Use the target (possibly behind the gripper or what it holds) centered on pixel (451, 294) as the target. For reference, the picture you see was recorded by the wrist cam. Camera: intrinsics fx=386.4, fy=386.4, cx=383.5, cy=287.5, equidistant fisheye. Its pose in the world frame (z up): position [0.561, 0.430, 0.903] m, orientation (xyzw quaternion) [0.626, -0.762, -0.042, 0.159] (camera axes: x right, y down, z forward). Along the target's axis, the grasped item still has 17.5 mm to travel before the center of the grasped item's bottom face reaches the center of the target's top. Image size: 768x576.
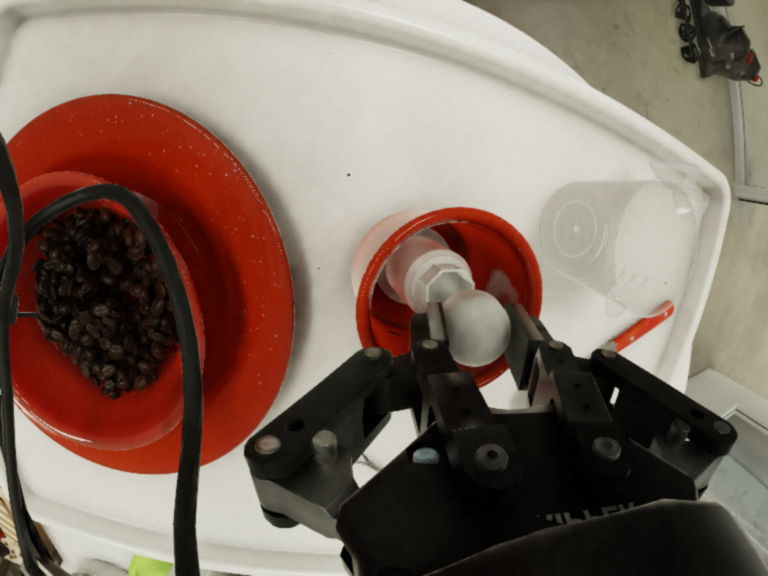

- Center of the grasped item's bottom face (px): (471, 325)
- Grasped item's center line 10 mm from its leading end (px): (475, 330)
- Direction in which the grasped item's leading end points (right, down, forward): [0.05, -0.11, 0.99]
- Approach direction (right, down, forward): [-0.19, -0.26, 0.95]
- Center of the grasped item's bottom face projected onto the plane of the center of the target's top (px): (456, 312)
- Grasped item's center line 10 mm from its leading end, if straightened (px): (480, 333)

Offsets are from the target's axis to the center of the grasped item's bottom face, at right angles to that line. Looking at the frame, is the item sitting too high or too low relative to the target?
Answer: Too low

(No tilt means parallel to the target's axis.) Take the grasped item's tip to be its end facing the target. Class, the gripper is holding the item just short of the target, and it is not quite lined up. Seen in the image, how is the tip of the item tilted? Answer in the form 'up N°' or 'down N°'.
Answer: down 9°

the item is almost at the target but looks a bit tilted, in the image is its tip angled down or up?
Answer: its tip is angled down.

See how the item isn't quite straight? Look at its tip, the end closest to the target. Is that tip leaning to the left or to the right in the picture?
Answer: Right

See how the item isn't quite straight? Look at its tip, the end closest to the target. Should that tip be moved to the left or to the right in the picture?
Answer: Left

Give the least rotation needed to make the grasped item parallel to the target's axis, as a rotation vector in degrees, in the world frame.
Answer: [12, -11, 0]

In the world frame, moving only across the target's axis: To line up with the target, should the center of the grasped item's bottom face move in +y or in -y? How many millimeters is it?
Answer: 2 mm +y

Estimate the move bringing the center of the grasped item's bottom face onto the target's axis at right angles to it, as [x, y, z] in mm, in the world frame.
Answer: [9.8, 1.9, 0.0]
